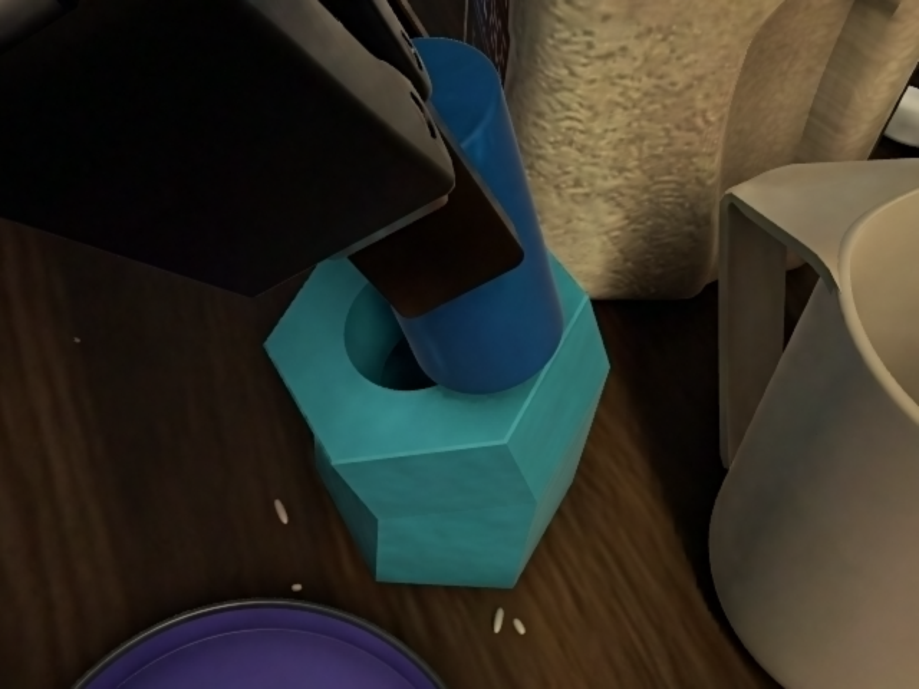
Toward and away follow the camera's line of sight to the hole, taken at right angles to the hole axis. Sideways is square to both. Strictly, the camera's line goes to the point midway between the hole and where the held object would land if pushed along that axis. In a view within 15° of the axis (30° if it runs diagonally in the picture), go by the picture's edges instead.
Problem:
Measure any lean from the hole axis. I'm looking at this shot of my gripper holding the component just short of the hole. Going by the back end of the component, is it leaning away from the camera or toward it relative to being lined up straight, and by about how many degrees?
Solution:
Away from the camera, 3°

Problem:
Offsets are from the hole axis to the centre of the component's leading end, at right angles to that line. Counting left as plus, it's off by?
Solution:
-11.0 mm

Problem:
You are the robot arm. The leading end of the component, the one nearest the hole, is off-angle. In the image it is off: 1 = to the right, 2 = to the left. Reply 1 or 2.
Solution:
2

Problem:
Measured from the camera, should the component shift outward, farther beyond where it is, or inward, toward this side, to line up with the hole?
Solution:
Outward

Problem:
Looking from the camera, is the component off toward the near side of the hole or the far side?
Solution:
Near side
